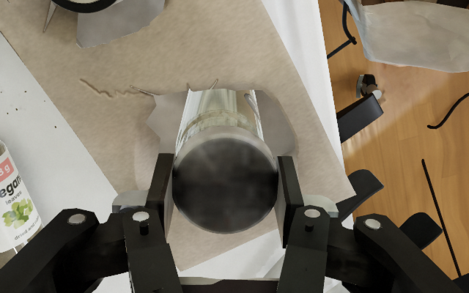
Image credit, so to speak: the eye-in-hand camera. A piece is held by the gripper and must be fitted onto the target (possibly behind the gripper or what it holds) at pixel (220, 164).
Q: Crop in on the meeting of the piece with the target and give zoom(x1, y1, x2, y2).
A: zoom(130, 70, 320, 260)
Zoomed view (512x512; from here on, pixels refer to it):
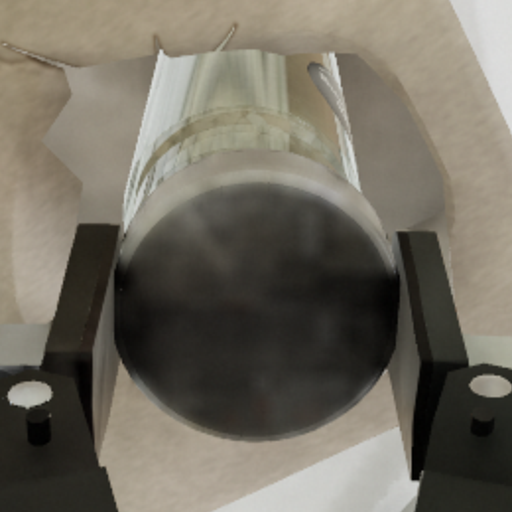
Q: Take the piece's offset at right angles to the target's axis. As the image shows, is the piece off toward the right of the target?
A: Yes
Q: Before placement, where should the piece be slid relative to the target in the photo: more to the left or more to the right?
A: It should be slid more to the left.
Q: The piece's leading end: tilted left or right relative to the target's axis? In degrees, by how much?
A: Left, 0.6°
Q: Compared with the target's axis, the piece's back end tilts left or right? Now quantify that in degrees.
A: Right, 0.6°
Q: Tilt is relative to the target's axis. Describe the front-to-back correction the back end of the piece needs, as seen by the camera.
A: Leaning away from the camera
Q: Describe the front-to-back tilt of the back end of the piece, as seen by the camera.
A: Leaning toward the camera
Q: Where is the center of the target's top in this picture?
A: (242, 254)
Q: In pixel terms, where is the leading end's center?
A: (255, 282)
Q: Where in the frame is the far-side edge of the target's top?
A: (241, 353)
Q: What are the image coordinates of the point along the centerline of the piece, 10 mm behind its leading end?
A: (256, 306)
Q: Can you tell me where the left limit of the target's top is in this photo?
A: (126, 252)
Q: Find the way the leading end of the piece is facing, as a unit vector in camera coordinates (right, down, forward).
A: [-0.03, -0.31, 0.95]
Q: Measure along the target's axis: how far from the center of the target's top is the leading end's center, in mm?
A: 10.2 mm
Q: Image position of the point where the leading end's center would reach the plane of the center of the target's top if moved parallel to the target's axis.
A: (256, 252)
